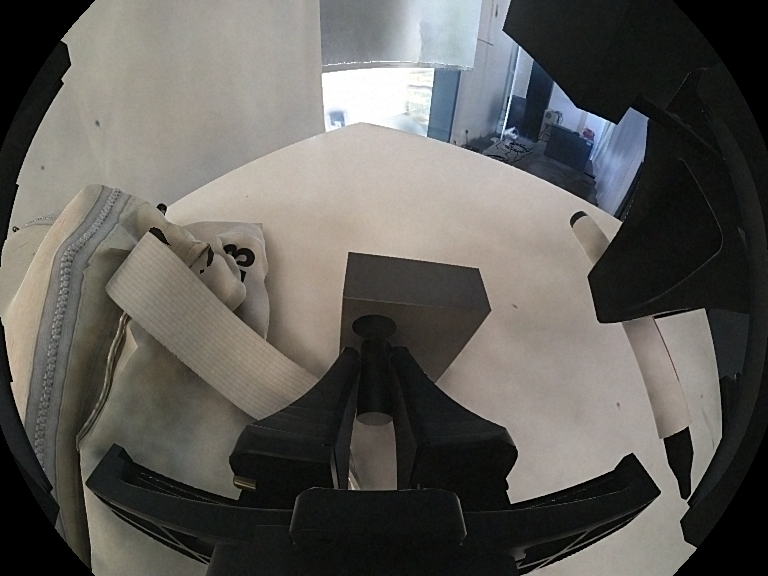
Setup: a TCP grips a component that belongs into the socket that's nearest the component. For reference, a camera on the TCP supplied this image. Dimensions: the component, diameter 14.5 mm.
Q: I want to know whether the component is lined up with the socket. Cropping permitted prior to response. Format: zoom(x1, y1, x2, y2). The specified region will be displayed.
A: zoom(280, 260, 480, 460)
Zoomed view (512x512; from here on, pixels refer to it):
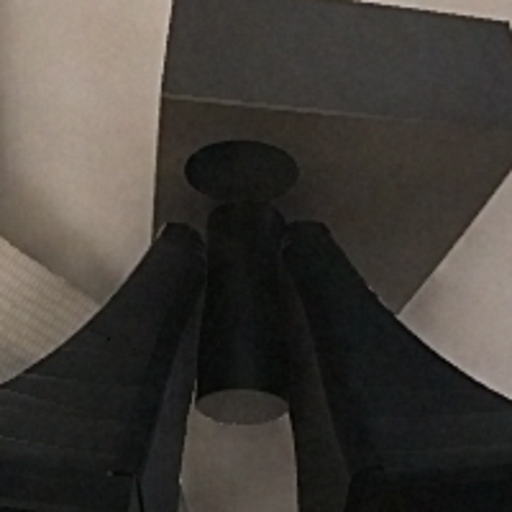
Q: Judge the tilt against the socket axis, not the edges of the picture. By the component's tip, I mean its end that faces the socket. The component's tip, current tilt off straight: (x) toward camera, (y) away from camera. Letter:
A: y
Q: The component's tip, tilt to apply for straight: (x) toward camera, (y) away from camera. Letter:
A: x
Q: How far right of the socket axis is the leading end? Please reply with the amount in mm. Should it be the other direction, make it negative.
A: +0.9
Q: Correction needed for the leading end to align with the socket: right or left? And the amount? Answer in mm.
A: 0.9 mm left
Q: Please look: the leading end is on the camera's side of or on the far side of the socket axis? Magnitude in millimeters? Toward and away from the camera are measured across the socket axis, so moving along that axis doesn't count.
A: 11.3 mm to the far side
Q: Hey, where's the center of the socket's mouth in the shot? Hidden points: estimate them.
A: (241, 173)
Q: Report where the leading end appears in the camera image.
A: (245, 225)
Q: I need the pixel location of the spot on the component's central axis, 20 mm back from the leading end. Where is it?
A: (243, 321)
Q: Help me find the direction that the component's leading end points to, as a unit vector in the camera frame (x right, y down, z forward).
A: [0.00, -0.64, 0.77]
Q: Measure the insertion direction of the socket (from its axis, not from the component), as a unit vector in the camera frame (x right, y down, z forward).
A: [0.00, -0.75, 0.66]
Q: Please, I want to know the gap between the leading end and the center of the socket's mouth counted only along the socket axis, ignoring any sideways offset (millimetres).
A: 3.5
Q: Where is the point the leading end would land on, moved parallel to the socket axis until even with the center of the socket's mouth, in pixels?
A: (246, 208)
